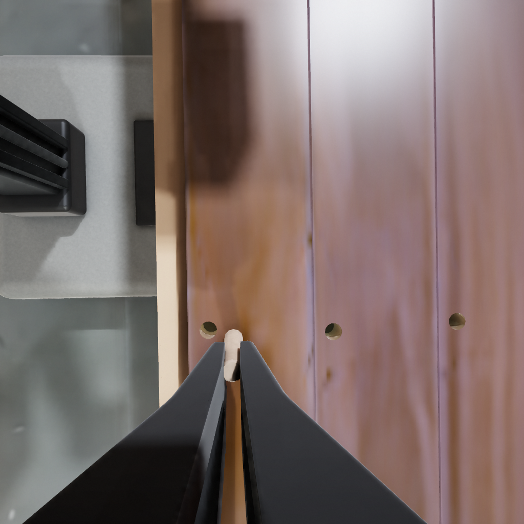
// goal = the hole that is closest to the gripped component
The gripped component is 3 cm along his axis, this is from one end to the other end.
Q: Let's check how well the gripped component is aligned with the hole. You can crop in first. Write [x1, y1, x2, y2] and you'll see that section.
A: [160, 280, 260, 380]
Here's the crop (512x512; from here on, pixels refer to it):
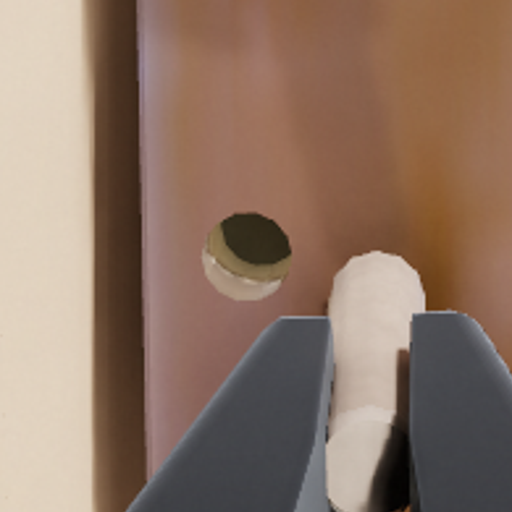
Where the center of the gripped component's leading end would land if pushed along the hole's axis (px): [378, 286]
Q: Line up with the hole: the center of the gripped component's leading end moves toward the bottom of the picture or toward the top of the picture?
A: Up
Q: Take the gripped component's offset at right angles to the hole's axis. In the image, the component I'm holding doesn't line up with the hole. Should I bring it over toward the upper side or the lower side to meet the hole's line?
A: upper
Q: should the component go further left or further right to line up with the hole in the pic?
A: further left
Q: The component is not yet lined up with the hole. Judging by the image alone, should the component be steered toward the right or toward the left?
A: Toward the left
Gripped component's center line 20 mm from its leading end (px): [372, 400]
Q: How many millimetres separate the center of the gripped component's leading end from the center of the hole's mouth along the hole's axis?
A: Hard to tell from nearly end-on: about 1 to 15 mm. A look from the side would help.
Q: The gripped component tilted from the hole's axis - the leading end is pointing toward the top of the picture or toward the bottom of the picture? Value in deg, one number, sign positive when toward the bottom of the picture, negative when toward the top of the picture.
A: -5
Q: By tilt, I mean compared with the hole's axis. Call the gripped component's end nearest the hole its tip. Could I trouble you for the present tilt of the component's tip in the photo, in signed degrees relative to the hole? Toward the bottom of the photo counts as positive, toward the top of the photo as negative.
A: -5°
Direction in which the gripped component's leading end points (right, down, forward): [-0.05, -0.10, 0.99]
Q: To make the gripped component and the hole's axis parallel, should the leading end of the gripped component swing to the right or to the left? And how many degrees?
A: 1° right
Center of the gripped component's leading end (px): [377, 294]
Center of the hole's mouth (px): [246, 256]
